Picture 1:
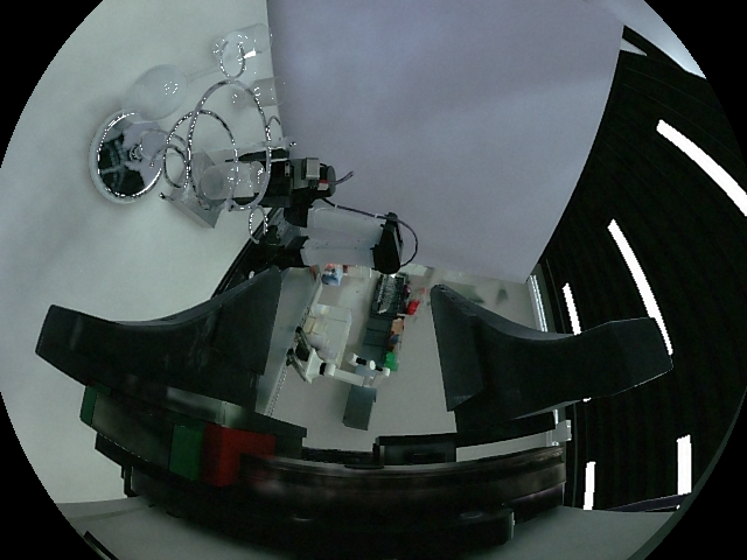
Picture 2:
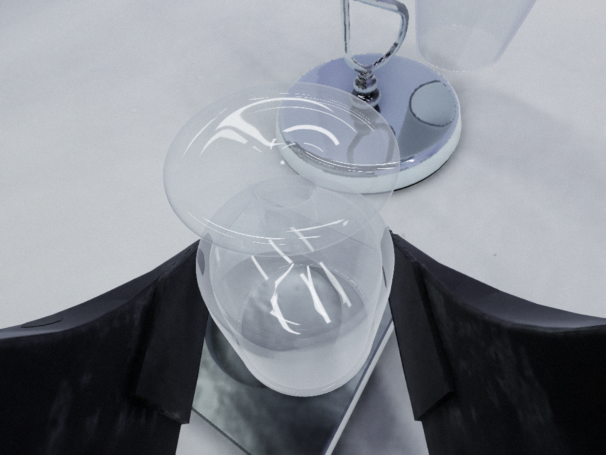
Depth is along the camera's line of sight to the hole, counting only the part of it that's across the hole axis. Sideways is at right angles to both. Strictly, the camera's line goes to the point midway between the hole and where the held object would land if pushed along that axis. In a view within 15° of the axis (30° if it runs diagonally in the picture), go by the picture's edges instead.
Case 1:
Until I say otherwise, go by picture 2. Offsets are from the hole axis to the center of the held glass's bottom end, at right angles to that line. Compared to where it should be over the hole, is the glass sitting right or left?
right
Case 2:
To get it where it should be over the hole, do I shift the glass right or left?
left
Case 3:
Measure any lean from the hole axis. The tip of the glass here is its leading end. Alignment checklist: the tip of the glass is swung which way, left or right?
left
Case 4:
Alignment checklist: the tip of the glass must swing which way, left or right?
right
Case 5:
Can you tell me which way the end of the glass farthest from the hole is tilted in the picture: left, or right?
Right
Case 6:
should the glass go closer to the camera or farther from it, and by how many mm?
farther from the camera, 14.5 mm
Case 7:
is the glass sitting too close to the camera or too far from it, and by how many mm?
too close to the camera, 14.5 mm
